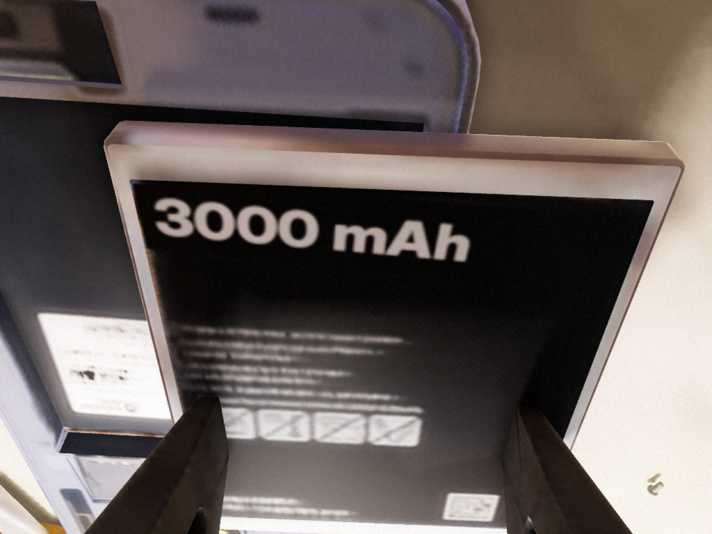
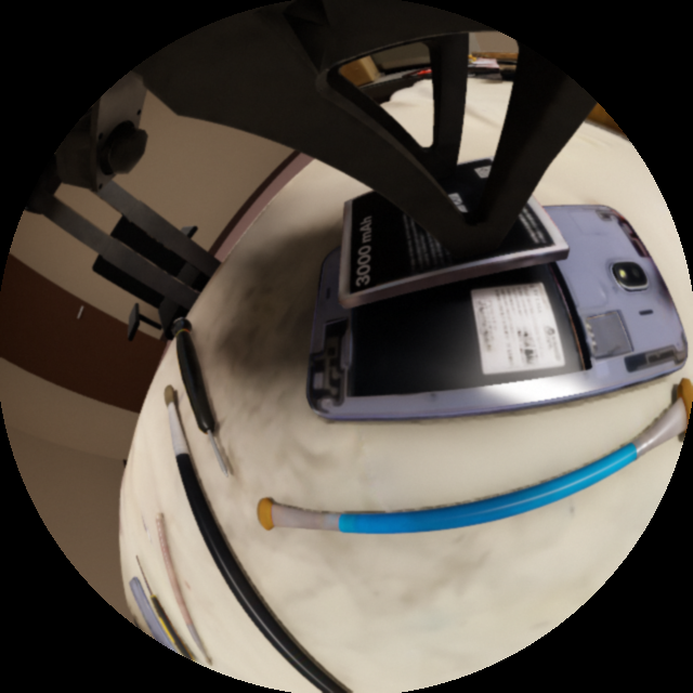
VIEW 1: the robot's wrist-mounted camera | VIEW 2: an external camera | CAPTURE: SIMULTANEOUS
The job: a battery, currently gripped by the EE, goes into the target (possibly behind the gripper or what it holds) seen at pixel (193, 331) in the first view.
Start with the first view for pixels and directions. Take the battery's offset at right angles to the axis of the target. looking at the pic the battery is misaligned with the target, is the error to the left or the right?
to the right

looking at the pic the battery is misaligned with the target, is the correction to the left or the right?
to the left

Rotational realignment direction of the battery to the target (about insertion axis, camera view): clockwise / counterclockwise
clockwise

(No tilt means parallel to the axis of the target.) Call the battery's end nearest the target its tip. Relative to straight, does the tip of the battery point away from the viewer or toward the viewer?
away

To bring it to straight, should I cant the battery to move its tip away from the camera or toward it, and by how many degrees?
Tip toward the camera, 4°
